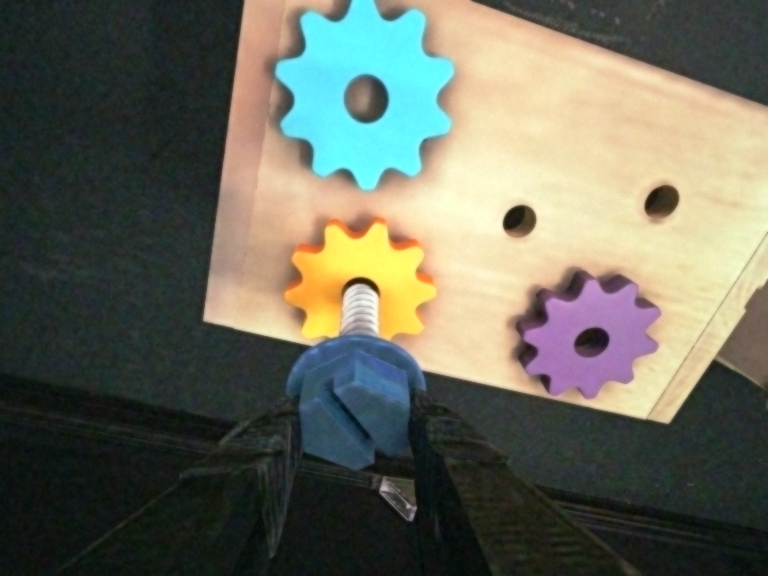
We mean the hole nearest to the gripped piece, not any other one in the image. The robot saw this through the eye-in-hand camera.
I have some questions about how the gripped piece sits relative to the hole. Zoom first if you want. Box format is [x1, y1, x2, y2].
[250, 250, 410, 410]
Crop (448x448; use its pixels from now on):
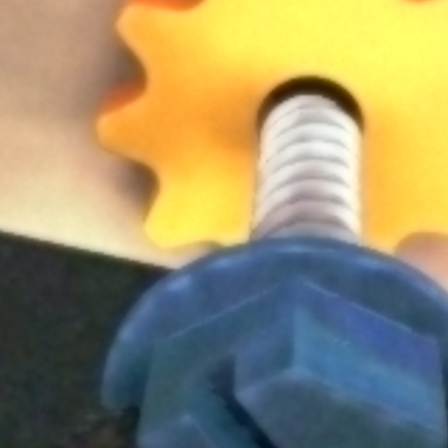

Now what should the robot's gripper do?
Swing the gripped piece's rear end 6° closer to the camera, pivoting on its leading end. Then guide it straight in.
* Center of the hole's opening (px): [309, 126]
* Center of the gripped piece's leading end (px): [305, 132]
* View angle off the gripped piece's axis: 30°
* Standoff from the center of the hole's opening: 2.2 mm
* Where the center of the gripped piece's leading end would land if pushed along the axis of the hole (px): [306, 125]
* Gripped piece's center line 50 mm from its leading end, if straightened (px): [294, 376]
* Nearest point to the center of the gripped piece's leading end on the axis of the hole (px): [309, 133]
